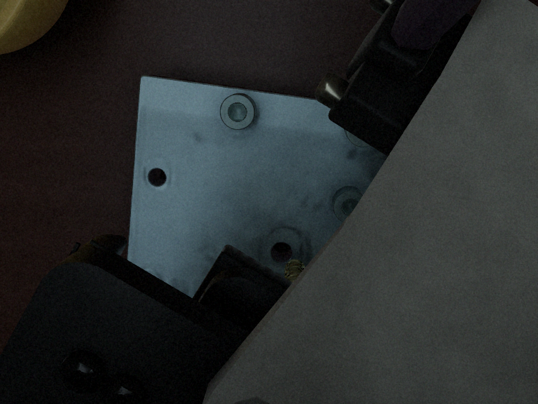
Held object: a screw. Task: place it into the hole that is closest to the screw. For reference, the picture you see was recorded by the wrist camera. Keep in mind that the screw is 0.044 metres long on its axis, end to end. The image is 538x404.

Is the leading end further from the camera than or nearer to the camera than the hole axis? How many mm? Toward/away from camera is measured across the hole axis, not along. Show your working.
Leading end at (295, 267), hole at (281, 252)
Gap along the axis ≈ 4.0 mm
Pushed straight in, it lands at (295, 263)
Its miss has a component of 10.2 px further from the camera
Scale that way ≈ 2.46 px/mm
Offset = 10.2 / 2.46 = 4.1 mm
Final answer: 4.1 mm further
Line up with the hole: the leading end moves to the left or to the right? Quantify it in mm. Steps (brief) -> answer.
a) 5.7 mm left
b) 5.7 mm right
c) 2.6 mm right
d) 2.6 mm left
Leading end at (295, 267), hole at (281, 252)
Gap along the axis ≈ 4.0 mm
Pushed straight in, it lands at (295, 263)
Its miss has a component of 14.7 px to the right
Scale that way ≈ 2.59 px/mm
Offset = 14.7 / 2.59 = 5.7 mm
Final answer: a
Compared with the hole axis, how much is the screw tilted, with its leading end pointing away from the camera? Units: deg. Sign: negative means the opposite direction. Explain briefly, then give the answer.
Leading end at (295, 267)
10 mm back along its center line: (295, 276)
If it were straight, that would be at (295, 276)
The difference has a component of 0.2 px nearer to the camera
At about 2.6 px/mm, that's 0.2 / 2.6 = 0.1 mm
Its rear end leans asin(0.1 / 10) = 1° that way, so its leading end points further from the camera
Final answer: 1
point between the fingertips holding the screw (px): (285, 319)
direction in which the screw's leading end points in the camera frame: [0.06, -0.23, 0.97]
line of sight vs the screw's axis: 20 deg
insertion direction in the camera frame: [0.05, -0.23, 0.97]
